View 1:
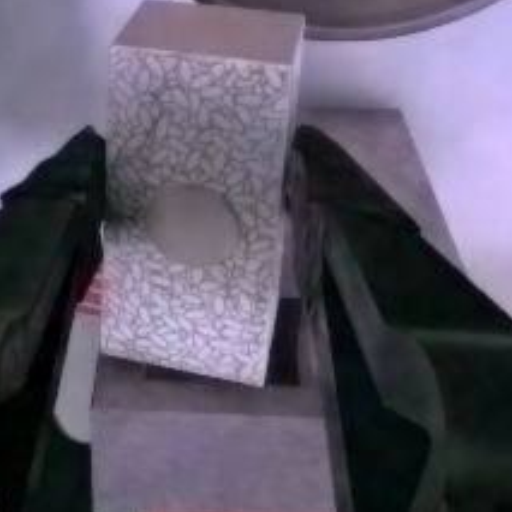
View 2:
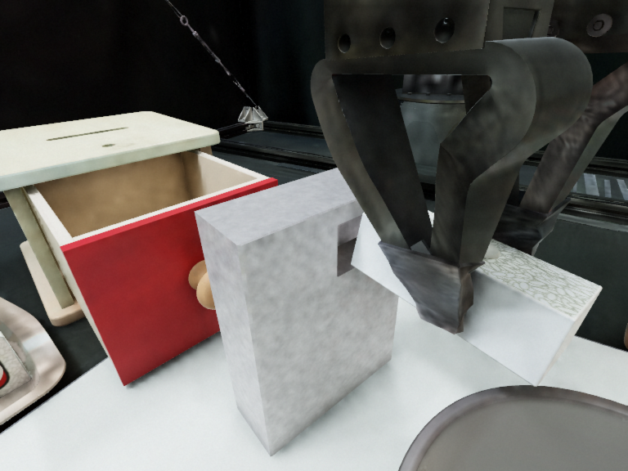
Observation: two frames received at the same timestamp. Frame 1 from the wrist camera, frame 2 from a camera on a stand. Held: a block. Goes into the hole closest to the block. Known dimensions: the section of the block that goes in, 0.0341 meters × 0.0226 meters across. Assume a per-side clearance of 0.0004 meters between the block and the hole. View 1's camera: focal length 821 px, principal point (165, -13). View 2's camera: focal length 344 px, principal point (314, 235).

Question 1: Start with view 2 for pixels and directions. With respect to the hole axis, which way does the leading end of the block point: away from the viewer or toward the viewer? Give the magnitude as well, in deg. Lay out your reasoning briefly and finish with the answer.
Leading end at (383, 232)
50 mm back along its center line: (501, 295)
If it were straight, that would be at (503, 289)
The difference has a component of 1.2 px away from the viewer
At about 0.83 px/mm, that's 1.2 / 0.83 = 1.4 mm
Its rear end leans asin(1.4 / 50) = 2° that way, so its leading end points toward the viewer
Answer: toward, 2°
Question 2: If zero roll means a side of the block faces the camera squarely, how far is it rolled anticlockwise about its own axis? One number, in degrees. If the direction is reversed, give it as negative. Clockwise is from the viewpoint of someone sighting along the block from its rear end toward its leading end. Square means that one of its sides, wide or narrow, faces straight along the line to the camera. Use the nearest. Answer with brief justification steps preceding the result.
Across its leading end, its midline runs from (376, 256) to (389, 207)
Square to the camera, that would run from (370, 256) to (396, 208)
So it's rolled about 25° anticlockwise
Answer: 25
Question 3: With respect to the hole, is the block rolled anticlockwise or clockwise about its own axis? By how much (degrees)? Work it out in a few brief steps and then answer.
Across its leading end, its midline runs from (376, 256) to (389, 207)
Matched to the hole, that would run from (380, 254) to (386, 208)
So it's rolled about 12° clockwise
Answer: clockwise, 12°
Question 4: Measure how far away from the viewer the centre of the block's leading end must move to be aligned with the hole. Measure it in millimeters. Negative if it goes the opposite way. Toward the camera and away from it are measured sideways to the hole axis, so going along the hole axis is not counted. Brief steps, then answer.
View 2: leading end at (383, 232), hole at (368, 237)
View 1: leading end at (191, 329), hole at (226, 336)
Let g be the gap along the axis, d the offset away from view 2's camera, and s the offset downward in view 2
s ≈ -4.2 mm
In view 2 it looks 4.5 mm out along the axis: 0.82 g + 0.57 d + 0.01 s = 4.5
In view 1 it looks -7.4 mm across the axis (right is positive): -0.85 d + 0.53 s = -7.4
Solving: g = 1.3 mm, d = 6.1 mm
Answer: -6.1
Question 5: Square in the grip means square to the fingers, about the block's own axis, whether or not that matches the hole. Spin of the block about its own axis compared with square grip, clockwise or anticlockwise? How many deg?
clockwise, 11°
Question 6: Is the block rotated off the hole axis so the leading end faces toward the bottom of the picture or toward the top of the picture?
up
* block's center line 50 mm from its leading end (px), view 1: (198, 125)
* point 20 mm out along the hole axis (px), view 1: (230, 263)
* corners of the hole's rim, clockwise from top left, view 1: (147, 291), (302, 298), (315, 387), (140, 379)
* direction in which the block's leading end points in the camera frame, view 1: [-0.02, 0.93, 0.37]
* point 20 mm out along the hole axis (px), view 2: (408, 257)
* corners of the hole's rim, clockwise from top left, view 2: (337, 225), (398, 199), (393, 246), (337, 277)
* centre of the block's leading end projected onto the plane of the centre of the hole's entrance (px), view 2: (380, 231)
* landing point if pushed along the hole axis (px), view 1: (191, 334)
